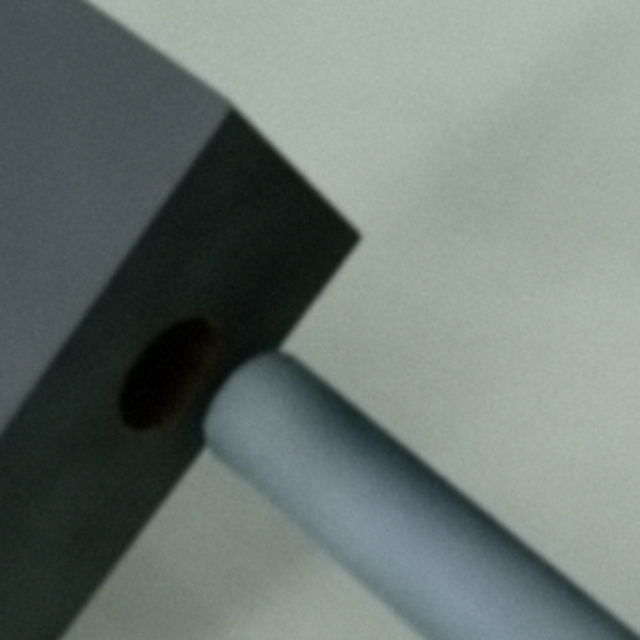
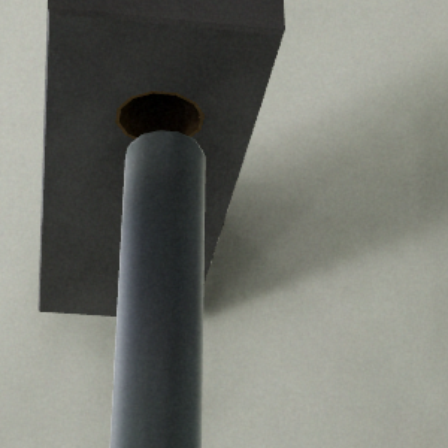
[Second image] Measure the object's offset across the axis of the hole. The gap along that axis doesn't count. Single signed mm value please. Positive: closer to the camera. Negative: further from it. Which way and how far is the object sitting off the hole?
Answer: 2
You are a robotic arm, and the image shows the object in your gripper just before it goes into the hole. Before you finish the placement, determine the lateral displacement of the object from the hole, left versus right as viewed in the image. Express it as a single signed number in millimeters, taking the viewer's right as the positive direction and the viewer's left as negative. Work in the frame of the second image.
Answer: +1 mm
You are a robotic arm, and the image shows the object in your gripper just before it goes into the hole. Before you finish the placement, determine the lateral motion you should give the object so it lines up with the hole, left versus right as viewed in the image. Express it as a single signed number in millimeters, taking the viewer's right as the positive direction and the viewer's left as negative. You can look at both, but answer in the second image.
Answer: -1 mm
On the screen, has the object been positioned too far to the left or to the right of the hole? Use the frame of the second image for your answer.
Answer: It has been positioned too far to the right.
